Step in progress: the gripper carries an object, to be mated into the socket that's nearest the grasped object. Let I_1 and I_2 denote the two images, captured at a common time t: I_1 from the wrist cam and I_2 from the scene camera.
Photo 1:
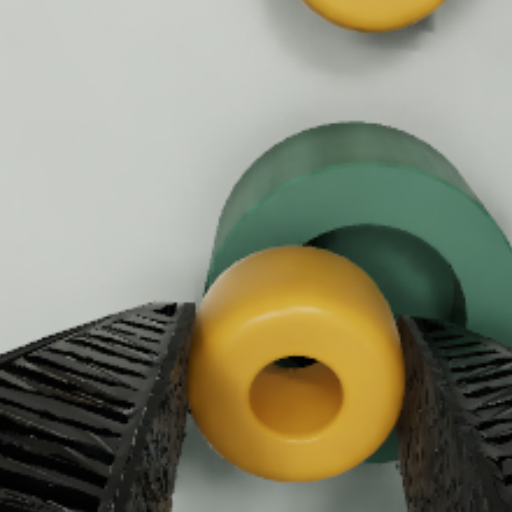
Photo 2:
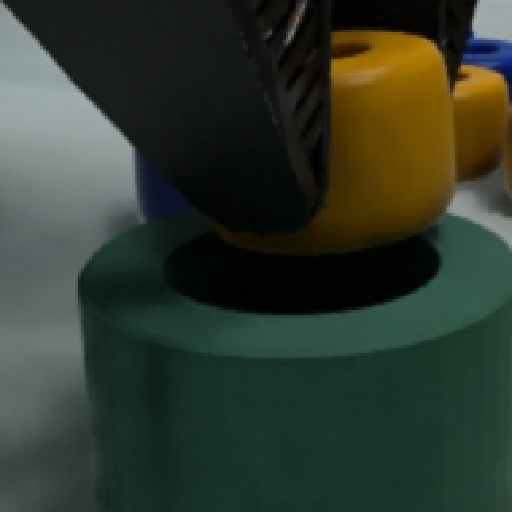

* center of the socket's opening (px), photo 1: (364,323)
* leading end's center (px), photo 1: (293,330)
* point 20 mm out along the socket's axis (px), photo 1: (376,382)
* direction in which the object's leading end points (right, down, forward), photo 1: [-0.01, -0.44, 0.90]
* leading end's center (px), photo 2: (333,220)
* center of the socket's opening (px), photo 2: (303,261)
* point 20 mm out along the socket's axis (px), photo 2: (297,74)
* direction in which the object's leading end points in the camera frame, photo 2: [0.07, 0.95, 0.30]
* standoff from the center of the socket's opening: 1.3 mm
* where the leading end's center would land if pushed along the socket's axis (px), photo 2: (334,231)
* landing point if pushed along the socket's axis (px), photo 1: (293,327)
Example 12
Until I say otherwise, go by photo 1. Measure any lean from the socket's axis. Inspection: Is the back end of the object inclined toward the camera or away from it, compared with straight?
The back end is inclined 5° away from the camera.
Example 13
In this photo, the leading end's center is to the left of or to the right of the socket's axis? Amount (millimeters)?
9.9 mm left
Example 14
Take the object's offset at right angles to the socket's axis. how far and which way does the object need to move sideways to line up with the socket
9.9 mm right
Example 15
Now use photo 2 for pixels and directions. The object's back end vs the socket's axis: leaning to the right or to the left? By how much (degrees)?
4° left
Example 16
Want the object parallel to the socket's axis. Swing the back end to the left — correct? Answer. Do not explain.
no
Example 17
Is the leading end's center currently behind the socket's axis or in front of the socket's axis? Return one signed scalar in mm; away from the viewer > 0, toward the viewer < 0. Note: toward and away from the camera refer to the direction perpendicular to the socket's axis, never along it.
9.4
